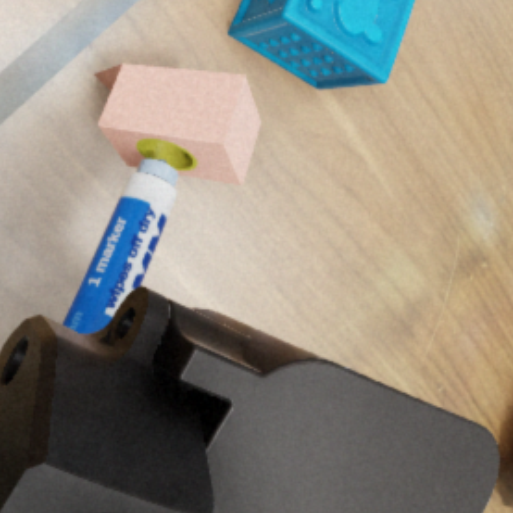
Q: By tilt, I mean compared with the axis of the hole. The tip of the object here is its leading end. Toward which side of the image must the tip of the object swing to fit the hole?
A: Left
